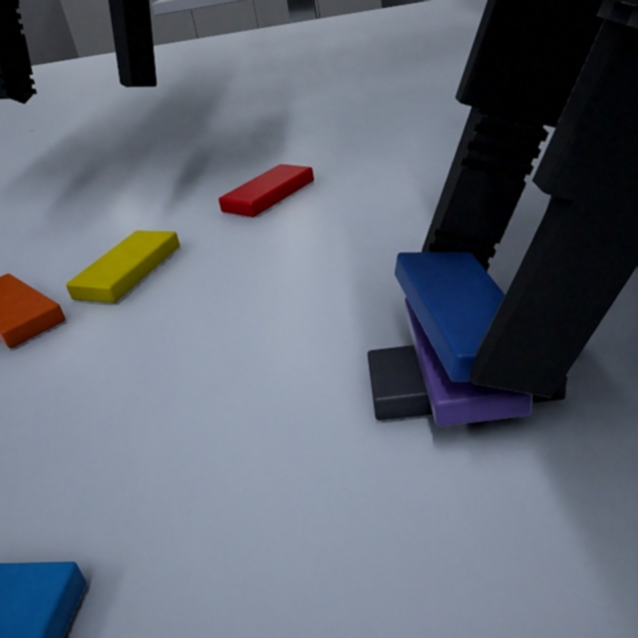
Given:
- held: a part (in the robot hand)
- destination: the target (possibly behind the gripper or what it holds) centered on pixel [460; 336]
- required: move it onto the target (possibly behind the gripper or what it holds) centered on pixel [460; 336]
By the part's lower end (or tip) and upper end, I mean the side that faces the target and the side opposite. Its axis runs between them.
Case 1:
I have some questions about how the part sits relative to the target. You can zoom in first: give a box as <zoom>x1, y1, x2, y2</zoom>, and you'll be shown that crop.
<zoom>370, 220, 620, 470</zoom>
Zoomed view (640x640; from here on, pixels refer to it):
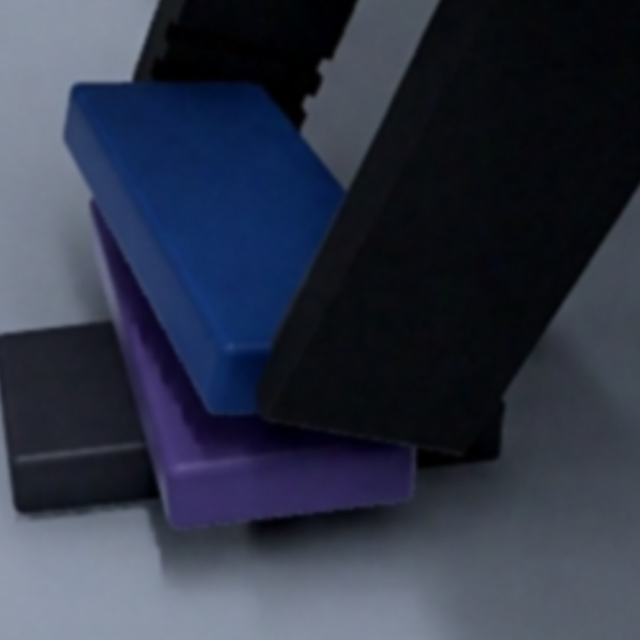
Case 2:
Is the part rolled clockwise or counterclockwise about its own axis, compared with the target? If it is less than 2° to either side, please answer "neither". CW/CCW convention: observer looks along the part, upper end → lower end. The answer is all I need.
Counterclockwise
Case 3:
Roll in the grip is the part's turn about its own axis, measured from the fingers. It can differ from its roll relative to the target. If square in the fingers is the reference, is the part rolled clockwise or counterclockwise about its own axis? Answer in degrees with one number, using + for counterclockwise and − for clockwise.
7.3
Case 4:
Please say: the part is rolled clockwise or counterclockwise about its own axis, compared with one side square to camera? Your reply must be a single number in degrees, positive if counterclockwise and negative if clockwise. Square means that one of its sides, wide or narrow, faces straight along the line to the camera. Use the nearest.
27.3
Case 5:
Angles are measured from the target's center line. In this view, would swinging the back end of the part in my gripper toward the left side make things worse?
No
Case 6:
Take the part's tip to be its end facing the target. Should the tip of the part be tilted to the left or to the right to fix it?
The tip should be tilted to the right.
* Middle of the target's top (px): [231, 299]
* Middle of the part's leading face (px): [229, 259]
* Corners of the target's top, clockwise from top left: [85, 192], [282, 164], [423, 440], [165, 473]
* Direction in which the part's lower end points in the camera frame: [-0.08, 0.84, 0.54]
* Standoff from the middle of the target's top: 4.2 mm
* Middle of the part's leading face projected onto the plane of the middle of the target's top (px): [230, 299]
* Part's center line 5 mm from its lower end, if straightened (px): [228, 211]
